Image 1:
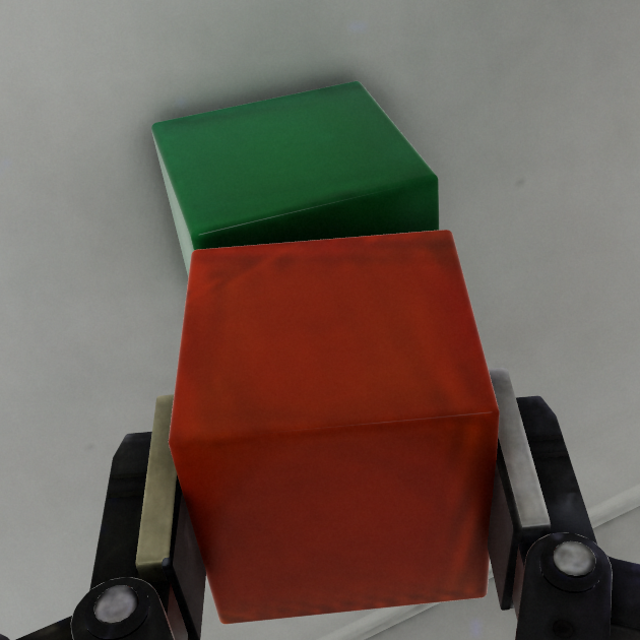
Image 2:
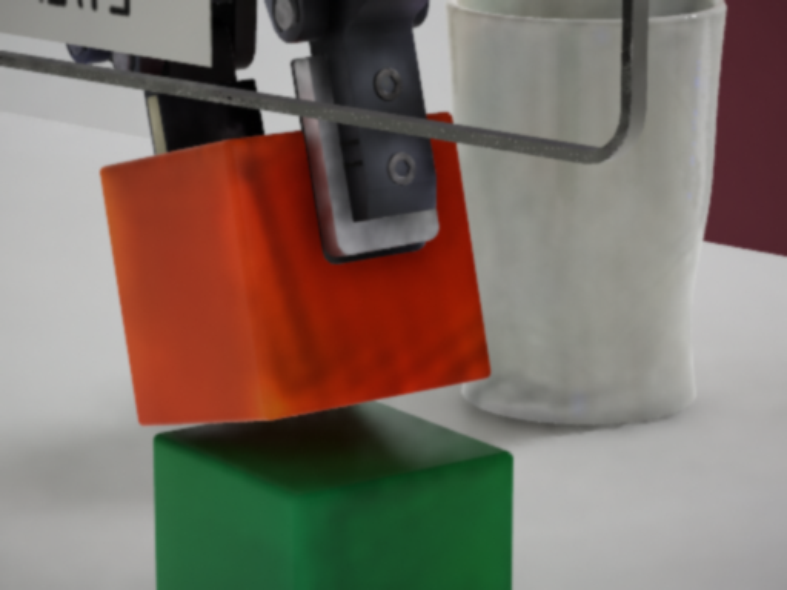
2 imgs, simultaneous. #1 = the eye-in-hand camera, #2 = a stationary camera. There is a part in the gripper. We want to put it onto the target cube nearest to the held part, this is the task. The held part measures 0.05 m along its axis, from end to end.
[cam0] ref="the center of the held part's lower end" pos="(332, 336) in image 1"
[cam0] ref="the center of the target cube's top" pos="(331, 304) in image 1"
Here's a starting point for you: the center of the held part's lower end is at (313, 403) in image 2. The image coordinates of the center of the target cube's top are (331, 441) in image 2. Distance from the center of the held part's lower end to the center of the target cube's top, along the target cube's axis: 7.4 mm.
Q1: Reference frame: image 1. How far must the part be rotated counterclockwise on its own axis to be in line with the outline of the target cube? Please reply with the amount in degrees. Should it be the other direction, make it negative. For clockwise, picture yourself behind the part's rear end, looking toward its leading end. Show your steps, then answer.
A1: Across its leading end, its midline runs from (211, 346) to (450, 325)
Matched to the target cube, that would run from (212, 348) to (450, 324)
So it's rolled about 1° clockwise
So: 1
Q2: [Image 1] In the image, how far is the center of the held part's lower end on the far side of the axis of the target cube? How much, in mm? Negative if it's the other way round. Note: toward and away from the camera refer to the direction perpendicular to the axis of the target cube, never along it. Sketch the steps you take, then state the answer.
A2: Image 1: leading end at (332, 336), target cube at (331, 304)
Image 2: leading end at (313, 403), target cube at (331, 441)
Let g be the gap along the axis, d the offset away from image 1's camera, and s the offset to the right in image 1
s ≈ -3.0 mm
In image 1 it looks 5.9 mm out along the axis: 0.64 g + 0.77 d + 0.01 s = 5.9
In image 2 it looks 7.3 mm out along the axis: 0.96 g - 0.22 d - 0.18 s = 7.3
Solving: g = 7.4 mm, d = 1.6 mm
So: 1.6
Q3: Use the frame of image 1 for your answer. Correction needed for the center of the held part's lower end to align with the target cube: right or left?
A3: right
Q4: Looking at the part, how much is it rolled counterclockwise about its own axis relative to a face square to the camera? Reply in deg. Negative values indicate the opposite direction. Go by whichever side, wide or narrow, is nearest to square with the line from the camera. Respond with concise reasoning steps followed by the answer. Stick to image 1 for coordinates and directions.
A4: Across its leading end, its midline runs from (211, 346) to (450, 325)
Square to the camera, that would run from (211, 344) to (450, 327)
So it's rolled about 1° counterclockwise
So: 1
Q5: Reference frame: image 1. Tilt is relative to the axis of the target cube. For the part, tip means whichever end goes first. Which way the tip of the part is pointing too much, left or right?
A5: It points too much to the right.
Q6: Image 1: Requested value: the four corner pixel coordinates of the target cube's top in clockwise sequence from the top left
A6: (189, 235), (441, 174), (444, 358), (233, 419)
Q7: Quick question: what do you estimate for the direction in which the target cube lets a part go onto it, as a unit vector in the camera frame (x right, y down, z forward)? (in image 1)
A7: [-0.35, -0.61, 0.71]
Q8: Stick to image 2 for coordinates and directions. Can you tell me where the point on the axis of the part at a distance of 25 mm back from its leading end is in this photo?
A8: (293, 271)
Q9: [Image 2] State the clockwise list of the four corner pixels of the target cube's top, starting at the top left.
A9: (148, 432), (361, 391), (518, 451), (296, 498)
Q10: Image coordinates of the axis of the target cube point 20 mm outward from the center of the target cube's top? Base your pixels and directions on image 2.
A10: (330, 338)
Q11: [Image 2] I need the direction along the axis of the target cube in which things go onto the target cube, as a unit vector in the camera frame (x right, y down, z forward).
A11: [0.00, 0.97, 0.24]
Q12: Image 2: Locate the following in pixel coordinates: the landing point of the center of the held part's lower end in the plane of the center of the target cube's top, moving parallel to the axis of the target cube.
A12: (313, 440)
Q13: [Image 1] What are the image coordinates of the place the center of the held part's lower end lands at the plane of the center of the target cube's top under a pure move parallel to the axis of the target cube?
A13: (321, 315)
